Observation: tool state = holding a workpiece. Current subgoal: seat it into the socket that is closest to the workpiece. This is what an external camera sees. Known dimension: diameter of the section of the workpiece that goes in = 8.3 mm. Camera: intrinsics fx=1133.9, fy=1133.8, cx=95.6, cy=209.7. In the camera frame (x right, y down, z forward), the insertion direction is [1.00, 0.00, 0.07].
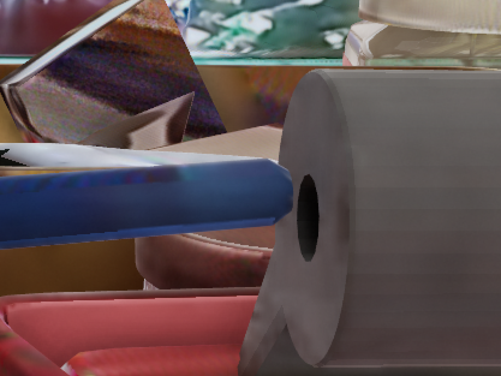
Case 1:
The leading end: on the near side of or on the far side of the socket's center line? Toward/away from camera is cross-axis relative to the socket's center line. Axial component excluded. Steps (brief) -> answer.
Leading end at (288, 190), socket at (307, 218)
Gap along the axis ≈ 4.4 mm
Pushed straight in, it lands at (325, 190)
Its miss has a component of 18.0 px to the near side
Scale that way ≈ 2.16 px/mm
Offset = 18.0 / 2.16 = 8.3 mm
=> Near side

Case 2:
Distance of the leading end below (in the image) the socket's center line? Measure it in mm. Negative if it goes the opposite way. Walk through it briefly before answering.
Leading end at (288, 190), socket at (307, 218)
Gap along the axis ≈ 4.4 mm
Pushed straight in, it lands at (325, 190)
Its miss has a component of 27.3 px toward the top of the picture
Scale that way ≈ 8.31 px/mm
Offset = 27.3 / 8.31 = 3.3 mm
=> -3.3

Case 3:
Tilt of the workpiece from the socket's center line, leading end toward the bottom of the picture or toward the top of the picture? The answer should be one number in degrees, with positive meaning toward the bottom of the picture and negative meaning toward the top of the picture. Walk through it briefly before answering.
Leading end at (288, 190)
20 mm back along its center line: (117, 204)
If it were straight, that would be at (117, 190)
The difference has a component of 14.0 px toward the bottom of the picture
At about 8.67 px/mm, that's 14.0 / 8.67 = 1.6 mm
Its rear end leans asin(1.6 / 20) = 5° that way, so its leading end points toward the top of the picture
=> -5

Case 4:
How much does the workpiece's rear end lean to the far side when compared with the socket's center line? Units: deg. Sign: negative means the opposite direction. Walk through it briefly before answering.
Leading end at (288, 190)
20 mm back along its center line: (117, 204)
If it were straight, that would be at (117, 190)
The difference has a component of 0.1 px to the far side
At about 0.73 px/mm, that's 0.1 / 0.73 = 0.1 mm
Its rear end leans asin(0.1 / 20) = 0° that way
=> 0
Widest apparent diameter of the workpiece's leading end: 59 px
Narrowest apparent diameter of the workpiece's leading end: 13 px
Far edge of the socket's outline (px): (296, 217)
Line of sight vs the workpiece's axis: 77°
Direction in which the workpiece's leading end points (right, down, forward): [1.00, -0.08, 0.06]
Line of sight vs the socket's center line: 76°
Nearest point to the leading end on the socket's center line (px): (272, 218)
